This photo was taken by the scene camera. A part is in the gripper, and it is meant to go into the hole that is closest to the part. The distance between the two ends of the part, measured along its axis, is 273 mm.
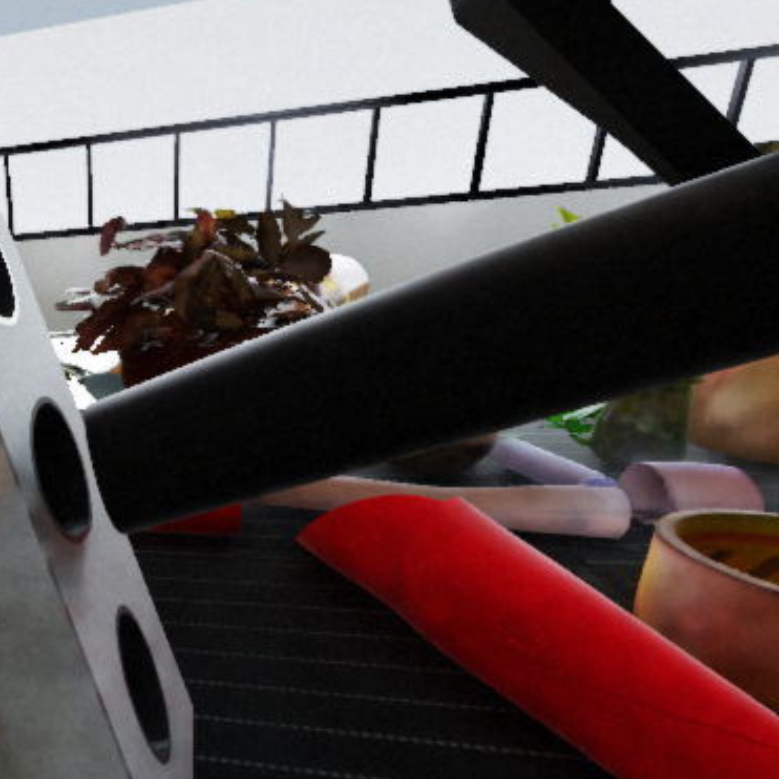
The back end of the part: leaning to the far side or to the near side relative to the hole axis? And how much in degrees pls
near side, 2°
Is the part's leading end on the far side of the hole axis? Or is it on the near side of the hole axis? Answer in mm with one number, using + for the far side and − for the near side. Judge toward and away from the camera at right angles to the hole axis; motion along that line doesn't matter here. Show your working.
Leading end at (105, 466), hole at (62, 465)
Gap along the axis ≈ 9.5 mm
Pushed straight in, it lands at (68, 478)
Its miss has a component of 2.1 px to the far side
Scale that way ≈ 1.02 px/mm
Offset = 2.1 / 1.02 = 2.1 mm
Answer: 2.1
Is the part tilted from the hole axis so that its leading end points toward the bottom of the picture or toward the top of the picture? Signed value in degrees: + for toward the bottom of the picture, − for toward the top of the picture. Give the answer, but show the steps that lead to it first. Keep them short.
Leading end at (105, 466)
50 mm back along its center line: (333, 392)
If it were straight, that would be at (331, 391)
The difference has a component of 1.7 px toward the bottom of the picture
At about 4.86 px/mm, that's 1.7 / 4.86 = 0.3 mm
Its back end leans asin(0.3 / 50) = 0° that way
Answer: 0
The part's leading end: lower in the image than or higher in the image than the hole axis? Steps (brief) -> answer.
Leading end at (105, 466), hole at (62, 465)
Gap along the axis ≈ 9.5 mm
Pushed straight in, it lands at (68, 478)
Its miss has a component of 14.4 px toward the bottom of the picture
Scale that way ≈ 4.12 px/mm
Offset = 14.4 / 4.12 = 3.5 mm
Answer: lower
